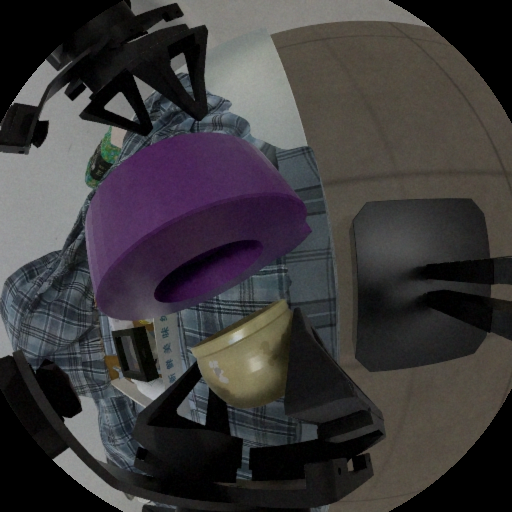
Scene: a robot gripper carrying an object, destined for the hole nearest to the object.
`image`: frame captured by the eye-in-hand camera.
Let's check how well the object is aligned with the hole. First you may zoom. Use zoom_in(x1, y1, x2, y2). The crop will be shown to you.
zoom_in(100, 170, 340, 410)
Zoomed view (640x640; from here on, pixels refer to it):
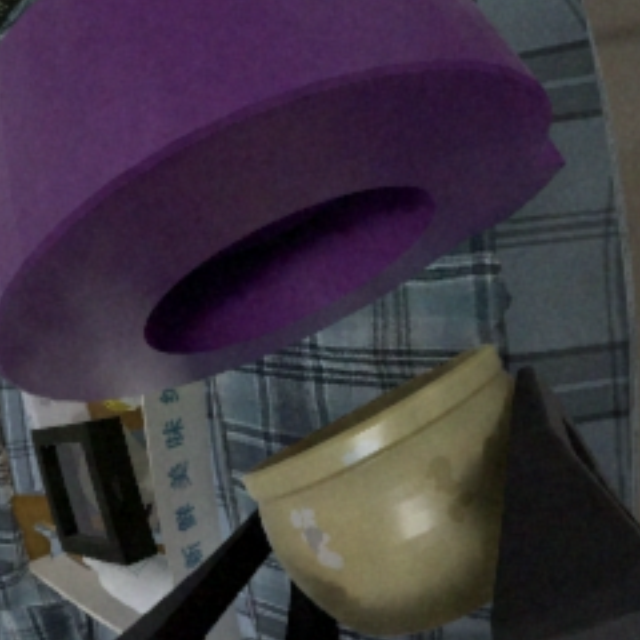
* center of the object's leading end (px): (365, 409)
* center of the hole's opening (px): (296, 282)
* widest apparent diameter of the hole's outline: 320 px
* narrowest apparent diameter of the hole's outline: 99 px
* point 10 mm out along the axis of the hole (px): (314, 318)
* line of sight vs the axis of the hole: 73°
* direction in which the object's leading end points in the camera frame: [-0.49, -0.85, 0.20]
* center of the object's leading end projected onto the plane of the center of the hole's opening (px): (302, 290)
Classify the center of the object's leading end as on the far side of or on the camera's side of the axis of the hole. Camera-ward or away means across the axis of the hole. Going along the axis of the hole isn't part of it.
far side
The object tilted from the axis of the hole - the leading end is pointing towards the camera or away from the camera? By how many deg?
towards, 4°
